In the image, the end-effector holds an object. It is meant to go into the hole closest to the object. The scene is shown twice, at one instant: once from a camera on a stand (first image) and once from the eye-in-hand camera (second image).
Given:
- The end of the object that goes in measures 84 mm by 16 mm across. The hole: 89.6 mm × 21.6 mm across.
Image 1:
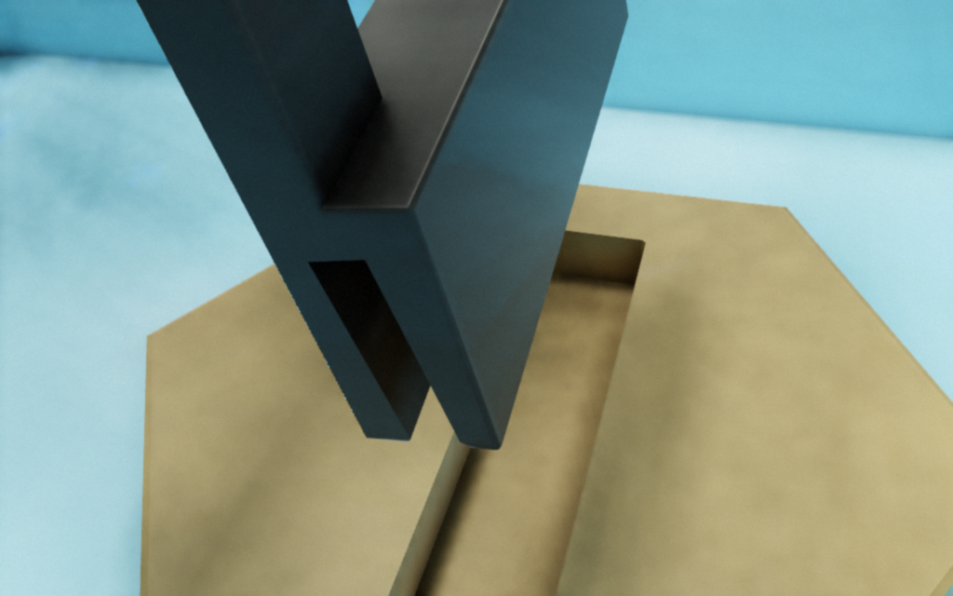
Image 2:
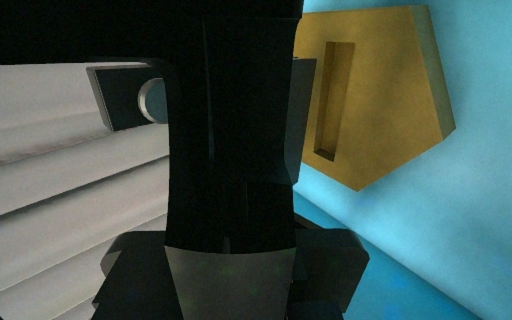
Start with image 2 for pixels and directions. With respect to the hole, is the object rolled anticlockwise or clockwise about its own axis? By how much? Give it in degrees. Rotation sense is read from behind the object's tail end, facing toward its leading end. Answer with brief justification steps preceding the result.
Across its leading end, its midline runs from x=289, y=178 to x=305, y=57
Matched to the hole, that would run from x=289, y=178 to x=305, y=57
So it's rolled about 0°
Final answer: 0°
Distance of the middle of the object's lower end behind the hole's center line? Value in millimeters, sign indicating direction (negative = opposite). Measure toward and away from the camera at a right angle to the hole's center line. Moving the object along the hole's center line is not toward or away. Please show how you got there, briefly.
Image 2: leading end at x=296, y=126, hole at x=330, y=108
Image 1: leading end at x=521, y=190, hole at x=535, y=400
Let g be the gap along the axis, d the offset away from image 2's camera, and s the offset downward in image 2
s ≈ 2.2 mm
In image 2 it looks 23.8 mm out along the axis: 0.61 g + 0.79 d - 0.01 s = 23.8
In image 1 it looks -1.1 mm across the axis (right is positive): 0.94 d - 0.33 s = -1.1
Solving: g = 39.6 mm, d = -0.4 mm
Final answer: -0.4
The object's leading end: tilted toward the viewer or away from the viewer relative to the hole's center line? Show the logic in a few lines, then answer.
If it were straight, the object would be seen about 47° from end-on
It's seen about 36° from end-on
Its tail end leans 47 - 36 = 11° toward the viewer, so its leading end points away from the viewer
Final answer: away
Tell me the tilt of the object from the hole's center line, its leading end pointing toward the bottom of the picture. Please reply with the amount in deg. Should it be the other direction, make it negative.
1
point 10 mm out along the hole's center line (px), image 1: x=534, y=355
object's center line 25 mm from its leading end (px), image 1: x=478, y=26
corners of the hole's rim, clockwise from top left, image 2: x=326, y=41, x=355, y=42, x=333, y=162, x=313, y=152
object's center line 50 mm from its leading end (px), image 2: x=242, y=148
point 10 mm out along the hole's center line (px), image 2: x=322, y=111
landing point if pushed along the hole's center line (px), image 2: x=331, y=111
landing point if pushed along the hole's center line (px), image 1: x=528, y=391
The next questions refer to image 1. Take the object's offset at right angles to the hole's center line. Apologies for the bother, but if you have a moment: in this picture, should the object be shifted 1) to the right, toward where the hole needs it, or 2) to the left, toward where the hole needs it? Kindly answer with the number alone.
1
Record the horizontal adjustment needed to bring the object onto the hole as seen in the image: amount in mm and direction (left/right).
1.1 mm right
